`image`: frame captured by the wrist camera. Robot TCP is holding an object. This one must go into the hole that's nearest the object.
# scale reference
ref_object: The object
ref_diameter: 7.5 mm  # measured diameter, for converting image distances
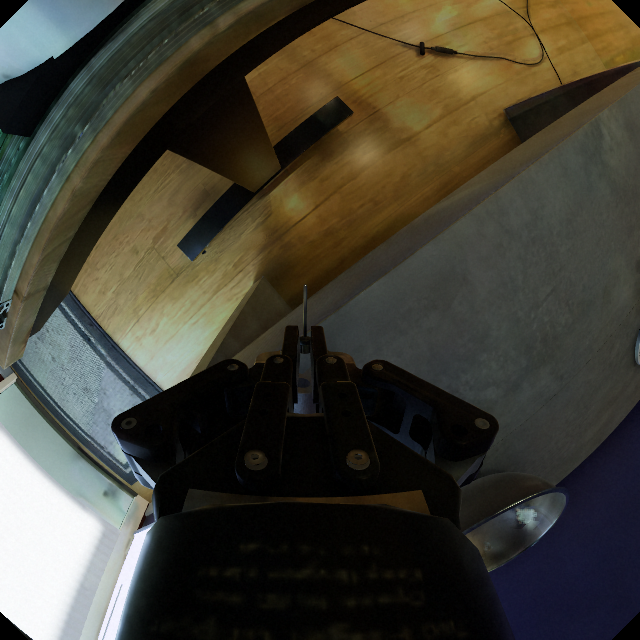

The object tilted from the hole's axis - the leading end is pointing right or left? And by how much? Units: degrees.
7 degrees right

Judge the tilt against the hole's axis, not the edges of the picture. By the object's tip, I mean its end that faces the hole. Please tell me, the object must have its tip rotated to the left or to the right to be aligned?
To the left.

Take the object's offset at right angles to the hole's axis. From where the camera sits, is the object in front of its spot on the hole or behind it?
in front

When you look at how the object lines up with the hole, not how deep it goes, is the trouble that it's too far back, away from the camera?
No
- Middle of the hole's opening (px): (301, 382)
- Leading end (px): (304, 351)
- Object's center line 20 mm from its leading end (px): (305, 317)
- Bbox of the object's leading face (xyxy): [298, 348, 311, 354]
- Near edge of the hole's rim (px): (300, 387)
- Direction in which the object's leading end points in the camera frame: [-0.03, 0.94, 0.35]
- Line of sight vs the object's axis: 64 degrees

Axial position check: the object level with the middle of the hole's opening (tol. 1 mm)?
No
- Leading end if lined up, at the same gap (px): (305, 349)
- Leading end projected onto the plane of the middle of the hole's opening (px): (300, 385)
